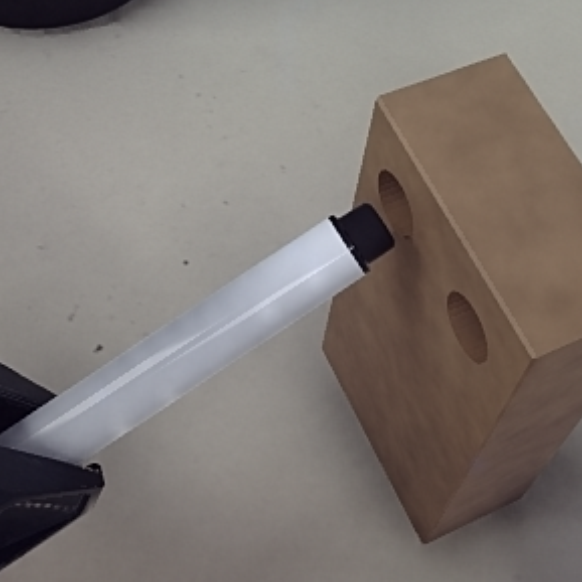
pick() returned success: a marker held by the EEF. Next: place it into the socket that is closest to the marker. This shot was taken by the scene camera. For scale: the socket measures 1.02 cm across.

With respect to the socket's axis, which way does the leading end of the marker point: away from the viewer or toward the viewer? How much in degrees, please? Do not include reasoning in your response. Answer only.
18° toward
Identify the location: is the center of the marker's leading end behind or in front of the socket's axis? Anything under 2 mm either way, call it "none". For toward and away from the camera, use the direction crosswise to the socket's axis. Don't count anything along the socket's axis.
In front
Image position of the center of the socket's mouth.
(395, 204)
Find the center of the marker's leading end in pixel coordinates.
(382, 222)
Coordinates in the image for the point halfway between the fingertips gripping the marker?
(86, 454)
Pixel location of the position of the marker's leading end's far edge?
(381, 220)
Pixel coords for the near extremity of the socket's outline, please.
(407, 199)
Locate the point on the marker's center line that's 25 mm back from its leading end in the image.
(228, 324)
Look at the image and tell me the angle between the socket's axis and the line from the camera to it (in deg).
69
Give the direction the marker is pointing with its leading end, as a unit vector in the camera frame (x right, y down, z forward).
[0.83, -0.55, 0.01]
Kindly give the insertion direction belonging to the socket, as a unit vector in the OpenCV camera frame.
[0.89, -0.33, 0.31]
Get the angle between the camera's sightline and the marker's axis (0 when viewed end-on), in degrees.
88
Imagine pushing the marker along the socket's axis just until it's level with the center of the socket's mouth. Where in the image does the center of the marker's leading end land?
(407, 212)
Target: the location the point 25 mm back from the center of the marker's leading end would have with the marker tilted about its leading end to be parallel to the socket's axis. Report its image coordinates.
(211, 287)
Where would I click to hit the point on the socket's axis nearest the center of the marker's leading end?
(370, 213)
